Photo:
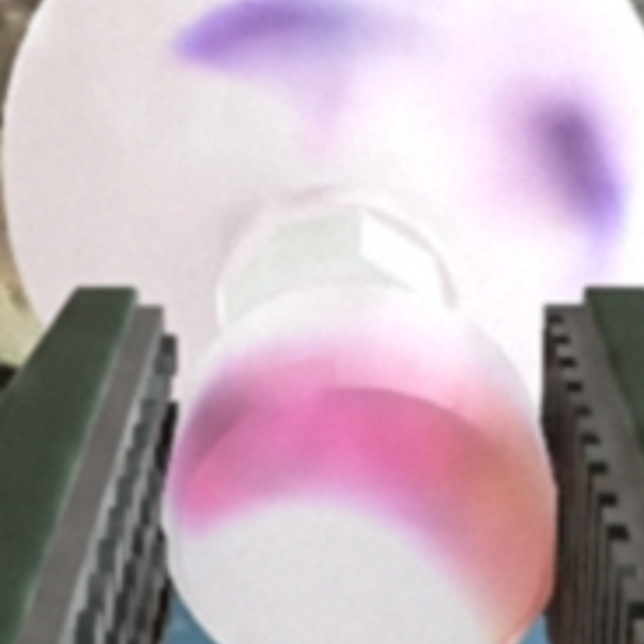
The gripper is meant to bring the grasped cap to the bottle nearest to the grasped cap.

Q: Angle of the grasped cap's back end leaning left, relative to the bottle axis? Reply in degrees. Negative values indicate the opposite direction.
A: -1

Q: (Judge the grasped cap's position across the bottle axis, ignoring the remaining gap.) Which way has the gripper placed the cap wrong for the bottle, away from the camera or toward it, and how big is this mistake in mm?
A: Toward the camera, 9 mm.

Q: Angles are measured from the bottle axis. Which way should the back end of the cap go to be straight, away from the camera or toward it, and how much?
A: Away from the camera, 2 degrees.

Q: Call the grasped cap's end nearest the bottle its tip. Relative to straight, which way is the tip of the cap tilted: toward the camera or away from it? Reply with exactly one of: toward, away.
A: away

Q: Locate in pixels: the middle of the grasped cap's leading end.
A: (359, 448)

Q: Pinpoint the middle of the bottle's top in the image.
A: (335, 364)

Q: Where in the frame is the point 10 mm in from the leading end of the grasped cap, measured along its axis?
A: (359, 509)

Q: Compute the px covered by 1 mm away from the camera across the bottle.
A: 9.6

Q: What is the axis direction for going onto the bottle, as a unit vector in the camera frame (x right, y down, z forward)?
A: [0.04, -0.36, 0.93]

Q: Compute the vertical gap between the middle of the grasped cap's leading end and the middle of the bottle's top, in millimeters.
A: 34

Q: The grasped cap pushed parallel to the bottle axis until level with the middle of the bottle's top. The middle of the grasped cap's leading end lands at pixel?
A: (363, 277)
